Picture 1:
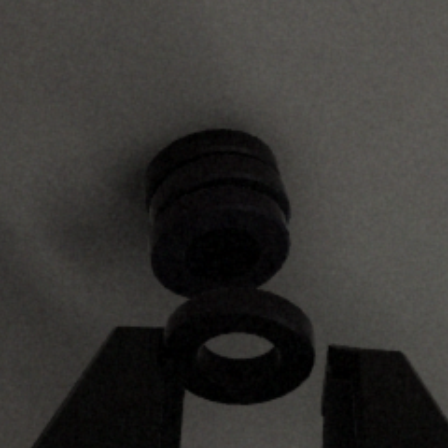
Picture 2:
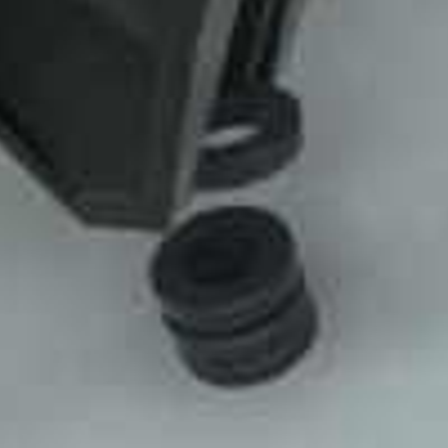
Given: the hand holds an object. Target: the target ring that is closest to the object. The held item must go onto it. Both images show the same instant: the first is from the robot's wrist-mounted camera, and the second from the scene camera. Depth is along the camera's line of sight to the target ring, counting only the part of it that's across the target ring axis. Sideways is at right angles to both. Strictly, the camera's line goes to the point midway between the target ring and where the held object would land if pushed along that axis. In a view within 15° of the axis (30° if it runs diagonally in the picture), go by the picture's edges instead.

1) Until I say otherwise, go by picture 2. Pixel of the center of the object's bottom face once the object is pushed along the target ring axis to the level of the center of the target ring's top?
[270, 252]
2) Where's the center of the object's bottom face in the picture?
[231, 149]
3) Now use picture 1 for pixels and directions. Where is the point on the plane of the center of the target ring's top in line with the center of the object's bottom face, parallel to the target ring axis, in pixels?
[214, 223]
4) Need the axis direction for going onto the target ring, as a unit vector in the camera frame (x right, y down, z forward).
[-0.18, -0.72, 0.67]
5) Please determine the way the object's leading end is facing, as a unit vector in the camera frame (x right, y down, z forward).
[0.01, -0.74, 0.68]
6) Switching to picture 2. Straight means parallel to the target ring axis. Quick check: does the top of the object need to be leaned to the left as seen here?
Yes.
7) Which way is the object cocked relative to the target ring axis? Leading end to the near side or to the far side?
Near side
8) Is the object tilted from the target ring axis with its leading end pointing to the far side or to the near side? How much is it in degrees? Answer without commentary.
Near side, 10°
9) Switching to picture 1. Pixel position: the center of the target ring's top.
[221, 255]
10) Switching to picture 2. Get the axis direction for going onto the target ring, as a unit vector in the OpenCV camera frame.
[0.10, 0.68, 0.73]
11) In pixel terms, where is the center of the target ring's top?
[220, 255]
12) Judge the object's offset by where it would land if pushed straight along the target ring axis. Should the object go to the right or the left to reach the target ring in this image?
The left
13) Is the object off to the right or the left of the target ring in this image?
The right
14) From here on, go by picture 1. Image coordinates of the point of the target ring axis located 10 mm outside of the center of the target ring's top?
[248, 370]
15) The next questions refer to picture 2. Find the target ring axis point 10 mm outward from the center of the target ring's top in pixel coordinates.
[177, 148]
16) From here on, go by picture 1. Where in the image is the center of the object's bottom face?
[239, 333]
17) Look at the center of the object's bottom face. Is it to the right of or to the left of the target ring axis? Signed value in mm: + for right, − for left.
0
